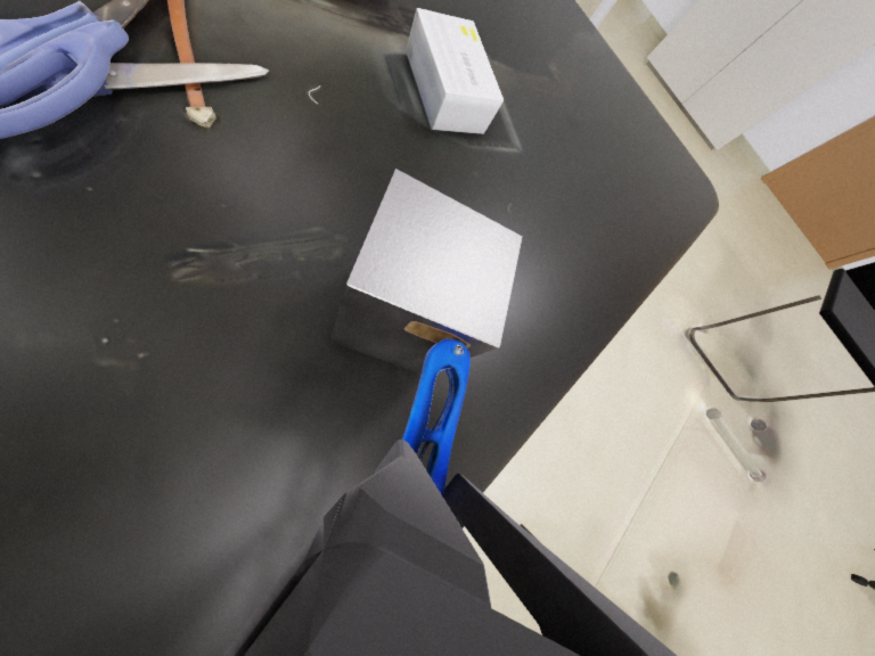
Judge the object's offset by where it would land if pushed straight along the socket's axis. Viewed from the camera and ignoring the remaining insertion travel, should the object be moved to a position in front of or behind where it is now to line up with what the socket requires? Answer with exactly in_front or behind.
behind

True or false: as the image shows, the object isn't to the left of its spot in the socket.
True
